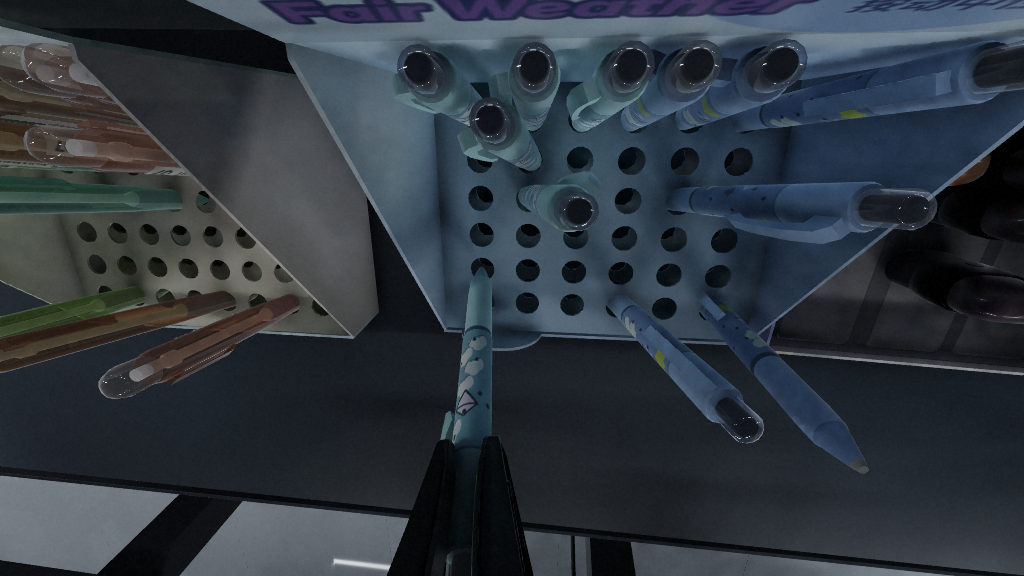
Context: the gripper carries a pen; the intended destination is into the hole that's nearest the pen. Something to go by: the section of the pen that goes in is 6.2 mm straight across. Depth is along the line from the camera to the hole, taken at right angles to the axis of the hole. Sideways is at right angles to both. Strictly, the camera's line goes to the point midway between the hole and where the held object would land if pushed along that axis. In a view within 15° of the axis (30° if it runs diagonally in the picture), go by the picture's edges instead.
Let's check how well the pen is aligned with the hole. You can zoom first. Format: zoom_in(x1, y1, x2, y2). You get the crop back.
zoom_in(430, 230, 530, 330)
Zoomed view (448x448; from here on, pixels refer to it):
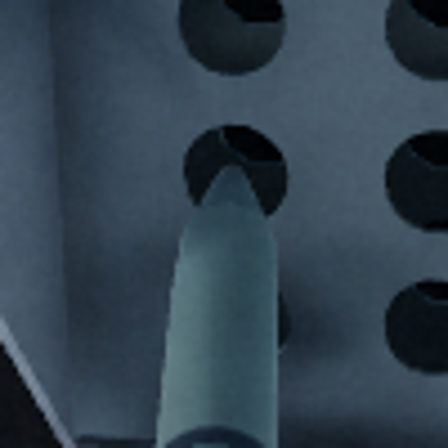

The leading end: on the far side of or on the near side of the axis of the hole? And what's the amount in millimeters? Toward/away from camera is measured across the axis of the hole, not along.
Near side, 2.1 mm

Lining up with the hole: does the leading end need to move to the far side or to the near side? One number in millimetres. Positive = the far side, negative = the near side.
2.1

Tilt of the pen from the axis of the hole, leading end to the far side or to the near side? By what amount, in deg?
Near side, 6.7°

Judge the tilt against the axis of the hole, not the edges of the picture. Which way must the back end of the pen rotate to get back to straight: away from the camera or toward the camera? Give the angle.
Toward the camera, 6.7°
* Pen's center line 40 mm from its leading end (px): (218, 402)
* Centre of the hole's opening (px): (235, 175)

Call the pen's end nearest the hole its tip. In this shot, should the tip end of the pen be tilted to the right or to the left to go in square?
It should be tilted to the right.

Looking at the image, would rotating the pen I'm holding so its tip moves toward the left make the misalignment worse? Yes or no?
Yes
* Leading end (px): (232, 172)
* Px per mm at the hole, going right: 9.2
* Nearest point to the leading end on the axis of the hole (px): (226, 190)
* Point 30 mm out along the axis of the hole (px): (177, 276)
